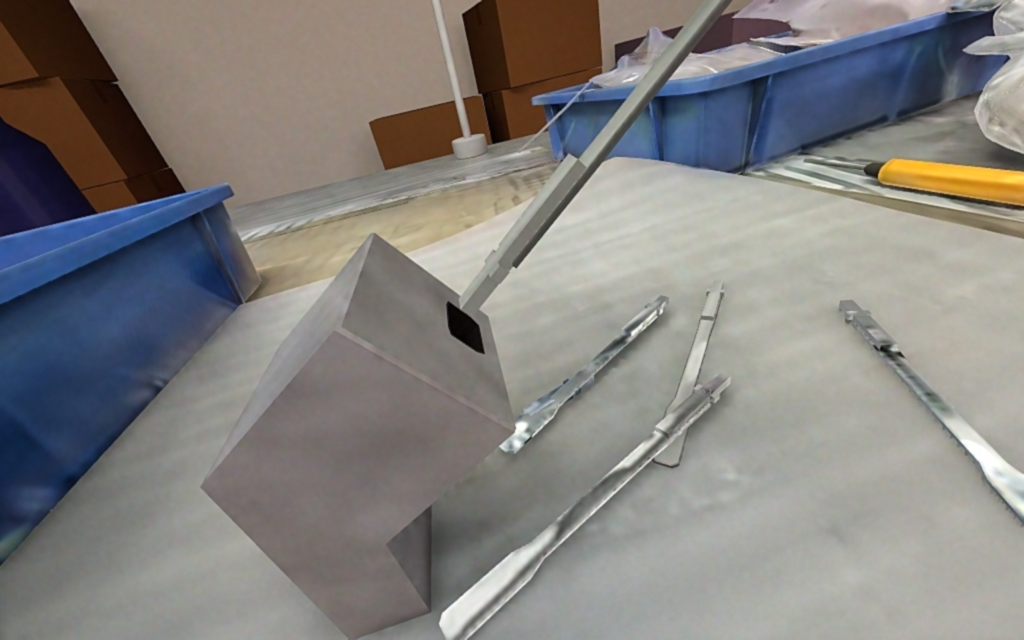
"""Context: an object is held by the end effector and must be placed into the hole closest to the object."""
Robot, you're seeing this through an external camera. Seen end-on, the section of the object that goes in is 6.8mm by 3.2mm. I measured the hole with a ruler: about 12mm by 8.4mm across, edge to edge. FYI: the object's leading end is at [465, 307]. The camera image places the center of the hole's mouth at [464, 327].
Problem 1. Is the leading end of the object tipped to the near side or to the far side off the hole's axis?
far side

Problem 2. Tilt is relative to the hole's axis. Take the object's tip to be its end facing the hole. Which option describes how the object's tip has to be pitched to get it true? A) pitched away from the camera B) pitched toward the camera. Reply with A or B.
B

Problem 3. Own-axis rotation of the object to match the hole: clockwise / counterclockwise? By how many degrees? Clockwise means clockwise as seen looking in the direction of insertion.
2° clockwise

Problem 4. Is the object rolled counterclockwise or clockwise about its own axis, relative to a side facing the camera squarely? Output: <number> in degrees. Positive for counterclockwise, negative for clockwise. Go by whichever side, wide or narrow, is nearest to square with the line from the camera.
23

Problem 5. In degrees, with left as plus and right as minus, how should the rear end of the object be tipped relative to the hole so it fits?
-5°

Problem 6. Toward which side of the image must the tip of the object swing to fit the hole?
Left

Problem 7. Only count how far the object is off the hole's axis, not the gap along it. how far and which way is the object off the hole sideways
2.5 mm left

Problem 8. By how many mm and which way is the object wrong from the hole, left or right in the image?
2.5 mm left

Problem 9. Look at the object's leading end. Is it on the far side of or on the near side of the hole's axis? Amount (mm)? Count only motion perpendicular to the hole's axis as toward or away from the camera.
7.1 mm to the near side
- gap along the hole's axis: 5.6 mm
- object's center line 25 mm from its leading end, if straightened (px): [565, 204]
